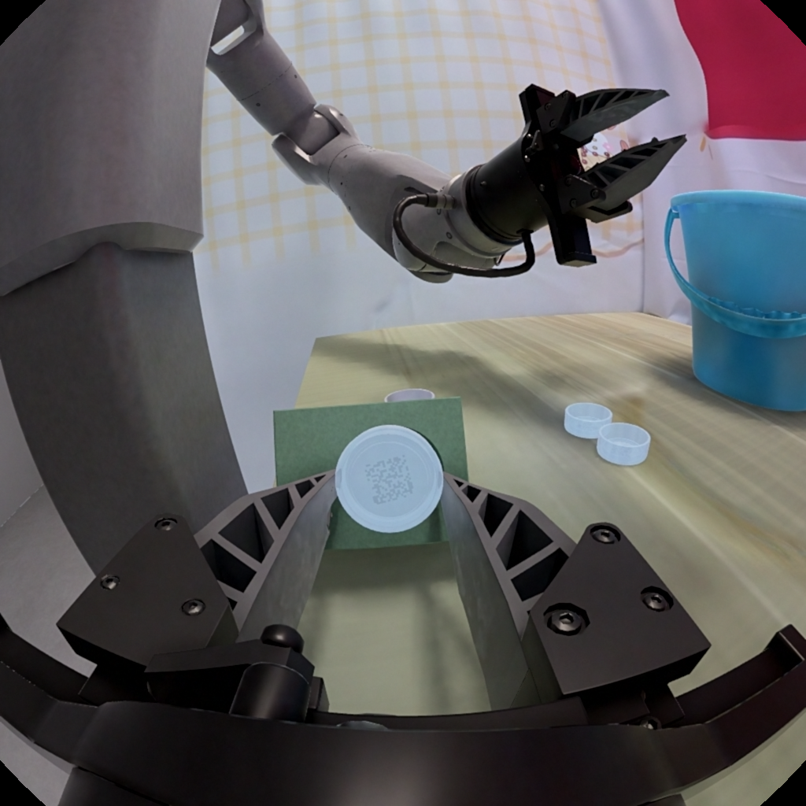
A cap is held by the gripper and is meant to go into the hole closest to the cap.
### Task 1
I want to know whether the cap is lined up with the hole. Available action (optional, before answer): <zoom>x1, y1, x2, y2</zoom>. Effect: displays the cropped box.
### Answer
<zoom>280, 400, 460, 580</zoom>
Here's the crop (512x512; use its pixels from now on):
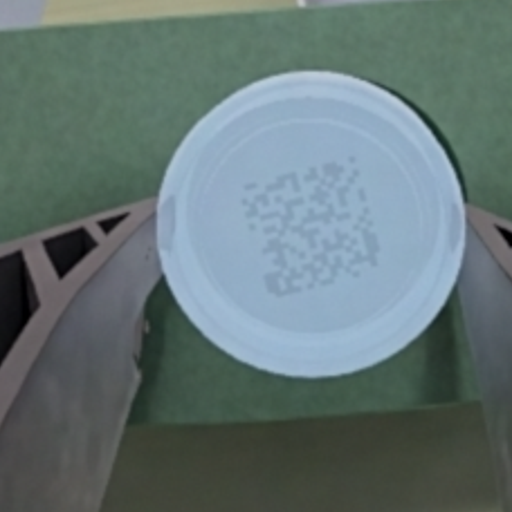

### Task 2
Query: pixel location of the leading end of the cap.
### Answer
(312, 213)

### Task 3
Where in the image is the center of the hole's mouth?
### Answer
(328, 213)

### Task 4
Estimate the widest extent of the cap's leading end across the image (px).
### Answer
284 px

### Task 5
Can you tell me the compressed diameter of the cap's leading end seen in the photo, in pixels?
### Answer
275 px

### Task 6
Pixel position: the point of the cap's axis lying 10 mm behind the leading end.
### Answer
(310, 229)

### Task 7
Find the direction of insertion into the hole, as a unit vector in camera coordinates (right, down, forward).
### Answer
[-0.02, 0.17, 0.98]

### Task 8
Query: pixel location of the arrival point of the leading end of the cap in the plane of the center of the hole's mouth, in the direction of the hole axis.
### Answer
(313, 212)

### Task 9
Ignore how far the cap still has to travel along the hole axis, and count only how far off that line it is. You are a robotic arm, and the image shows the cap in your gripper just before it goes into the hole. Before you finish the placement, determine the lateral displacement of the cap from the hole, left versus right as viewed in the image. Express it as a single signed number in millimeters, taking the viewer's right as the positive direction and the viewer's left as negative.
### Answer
-1.8 mm

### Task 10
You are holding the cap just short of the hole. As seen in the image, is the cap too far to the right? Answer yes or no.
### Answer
No

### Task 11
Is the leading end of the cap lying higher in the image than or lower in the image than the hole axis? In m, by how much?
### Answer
Higher, 0.0001 m

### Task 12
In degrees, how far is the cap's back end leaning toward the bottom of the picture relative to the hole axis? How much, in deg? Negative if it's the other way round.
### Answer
9.0

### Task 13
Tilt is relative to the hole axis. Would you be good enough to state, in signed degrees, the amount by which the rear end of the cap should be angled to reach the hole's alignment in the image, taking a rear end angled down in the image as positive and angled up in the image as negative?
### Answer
-9.0°
